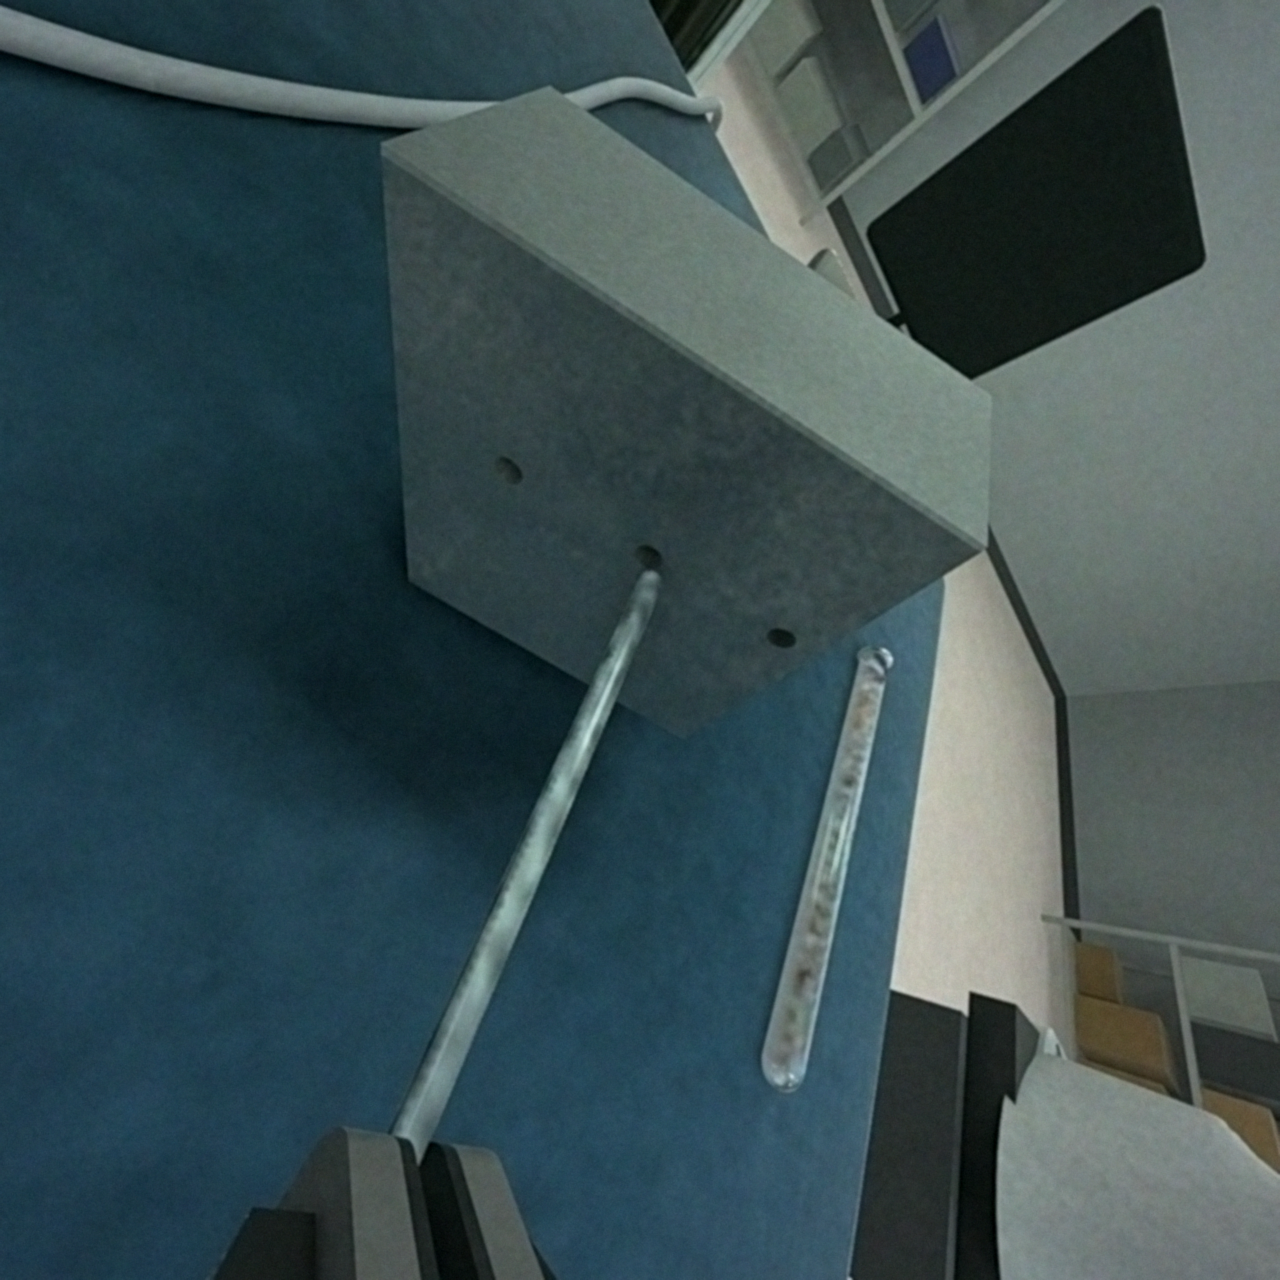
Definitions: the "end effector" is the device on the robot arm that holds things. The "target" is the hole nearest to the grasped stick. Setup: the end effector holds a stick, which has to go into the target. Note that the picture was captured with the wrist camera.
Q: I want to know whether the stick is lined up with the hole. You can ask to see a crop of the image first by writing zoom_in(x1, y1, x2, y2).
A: zoom_in(520, 520, 730, 730)
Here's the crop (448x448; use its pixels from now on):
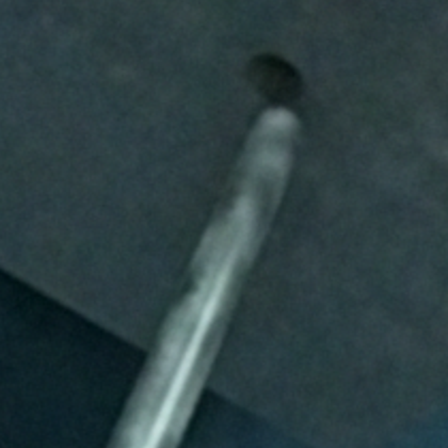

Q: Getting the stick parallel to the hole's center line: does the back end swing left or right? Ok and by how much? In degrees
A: 4° left

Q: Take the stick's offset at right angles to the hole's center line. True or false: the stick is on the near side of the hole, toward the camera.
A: False

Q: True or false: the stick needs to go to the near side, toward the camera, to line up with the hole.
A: True

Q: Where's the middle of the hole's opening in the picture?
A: [275, 79]

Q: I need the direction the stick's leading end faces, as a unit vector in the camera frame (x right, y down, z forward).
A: [0.33, -0.79, 0.52]

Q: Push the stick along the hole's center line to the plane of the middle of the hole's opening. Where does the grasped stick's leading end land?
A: [294, 102]

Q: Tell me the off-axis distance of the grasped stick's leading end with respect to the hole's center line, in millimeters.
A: 2.8
